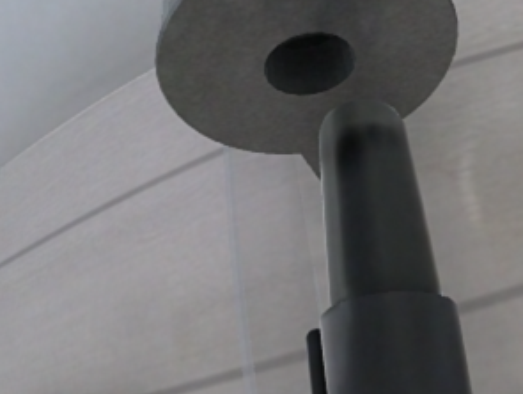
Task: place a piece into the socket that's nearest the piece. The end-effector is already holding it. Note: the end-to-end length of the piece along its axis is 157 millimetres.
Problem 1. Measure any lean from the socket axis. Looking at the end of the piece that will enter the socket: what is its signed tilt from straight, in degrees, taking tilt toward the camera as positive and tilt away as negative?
-2.3°
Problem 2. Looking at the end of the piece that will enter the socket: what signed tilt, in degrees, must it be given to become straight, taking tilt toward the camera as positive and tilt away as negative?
2.3°
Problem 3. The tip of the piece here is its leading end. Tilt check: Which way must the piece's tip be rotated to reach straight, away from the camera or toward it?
The tip must be rotated 2.3° toward the camera.
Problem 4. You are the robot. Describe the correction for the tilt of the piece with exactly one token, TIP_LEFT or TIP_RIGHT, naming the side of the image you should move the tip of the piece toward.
TIP_LEFT
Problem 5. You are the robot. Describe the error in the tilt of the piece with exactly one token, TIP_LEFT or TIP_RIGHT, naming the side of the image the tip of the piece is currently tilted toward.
TIP_RIGHT
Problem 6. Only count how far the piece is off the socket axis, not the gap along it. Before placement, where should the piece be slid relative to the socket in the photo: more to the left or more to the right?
It should be slid more to the left.
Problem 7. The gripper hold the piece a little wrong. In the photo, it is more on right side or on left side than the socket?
Right side
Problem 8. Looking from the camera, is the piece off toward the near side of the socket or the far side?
Far side
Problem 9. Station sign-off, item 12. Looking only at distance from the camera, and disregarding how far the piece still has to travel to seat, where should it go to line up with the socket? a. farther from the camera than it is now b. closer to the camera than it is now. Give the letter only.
b
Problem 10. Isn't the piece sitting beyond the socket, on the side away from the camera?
Yes
